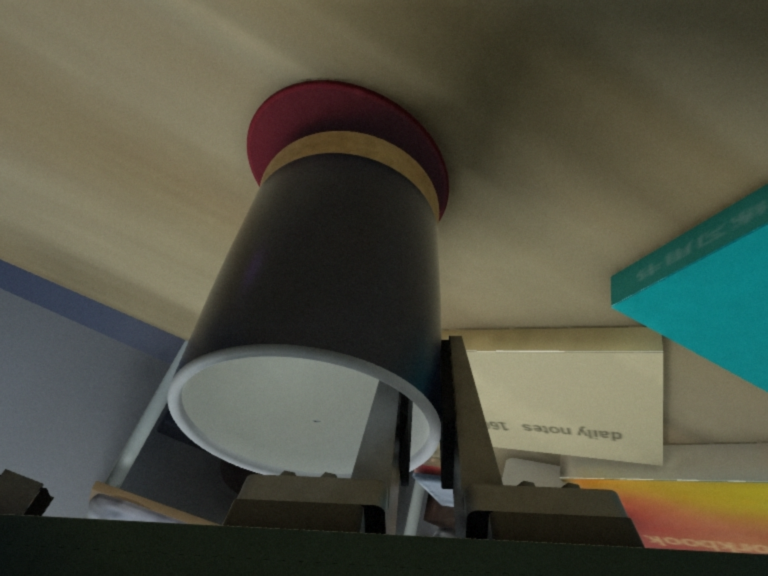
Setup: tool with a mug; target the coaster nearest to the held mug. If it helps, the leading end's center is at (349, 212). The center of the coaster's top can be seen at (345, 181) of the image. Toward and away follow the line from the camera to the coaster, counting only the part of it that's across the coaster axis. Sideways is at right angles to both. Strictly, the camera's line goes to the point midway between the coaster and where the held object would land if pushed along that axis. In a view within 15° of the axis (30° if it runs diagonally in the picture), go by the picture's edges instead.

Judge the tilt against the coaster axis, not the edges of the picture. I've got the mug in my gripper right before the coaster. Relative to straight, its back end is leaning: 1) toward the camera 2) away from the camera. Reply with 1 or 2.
1
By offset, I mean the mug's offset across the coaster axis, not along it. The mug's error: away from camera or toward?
Away from the camera.
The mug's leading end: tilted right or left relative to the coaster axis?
Left
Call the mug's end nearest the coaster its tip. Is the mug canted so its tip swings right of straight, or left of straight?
Left
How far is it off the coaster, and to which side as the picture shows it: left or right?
7 mm to the right
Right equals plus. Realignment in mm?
-7 mm
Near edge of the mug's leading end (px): (380, 137)
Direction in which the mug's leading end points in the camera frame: [0.08, -0.72, 0.69]
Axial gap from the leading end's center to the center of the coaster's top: 12 mm
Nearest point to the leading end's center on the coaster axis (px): (336, 199)
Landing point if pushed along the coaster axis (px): (357, 194)
